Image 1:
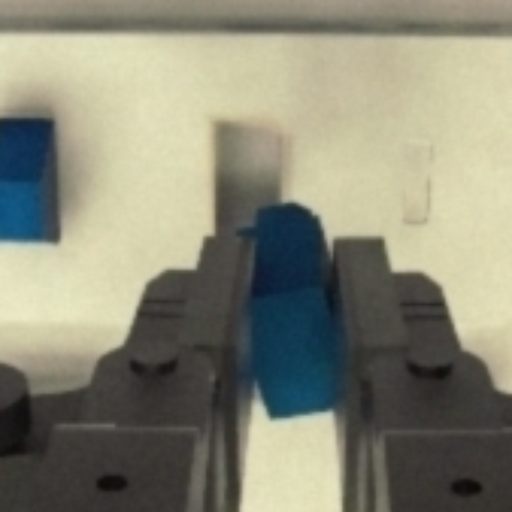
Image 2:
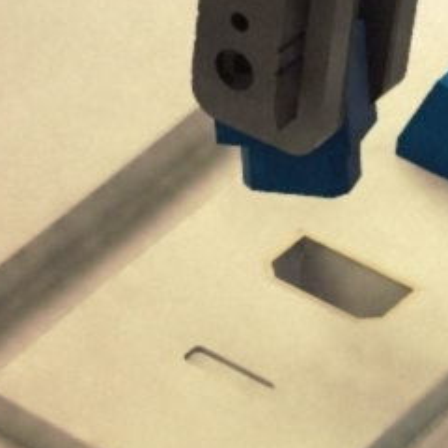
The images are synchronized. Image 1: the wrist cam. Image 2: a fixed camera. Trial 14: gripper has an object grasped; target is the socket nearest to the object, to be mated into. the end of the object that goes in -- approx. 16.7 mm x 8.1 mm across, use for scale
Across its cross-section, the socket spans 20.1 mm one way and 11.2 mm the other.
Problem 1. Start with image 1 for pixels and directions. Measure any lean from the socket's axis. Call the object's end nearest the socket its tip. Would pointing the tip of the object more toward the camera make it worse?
Yes
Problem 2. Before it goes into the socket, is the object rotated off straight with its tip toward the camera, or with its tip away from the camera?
It's rotated with its tip toward the camera.
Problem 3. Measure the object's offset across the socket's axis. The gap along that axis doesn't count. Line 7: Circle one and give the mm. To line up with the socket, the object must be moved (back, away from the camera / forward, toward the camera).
Forward, toward the camera, 5.7 mm
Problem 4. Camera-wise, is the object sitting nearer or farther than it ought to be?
farther
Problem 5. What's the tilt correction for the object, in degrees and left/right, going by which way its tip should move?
5° left
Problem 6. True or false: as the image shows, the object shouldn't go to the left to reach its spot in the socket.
False
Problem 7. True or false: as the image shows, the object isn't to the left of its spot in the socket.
True
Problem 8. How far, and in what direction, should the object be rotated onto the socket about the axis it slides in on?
14 degrees clockwise
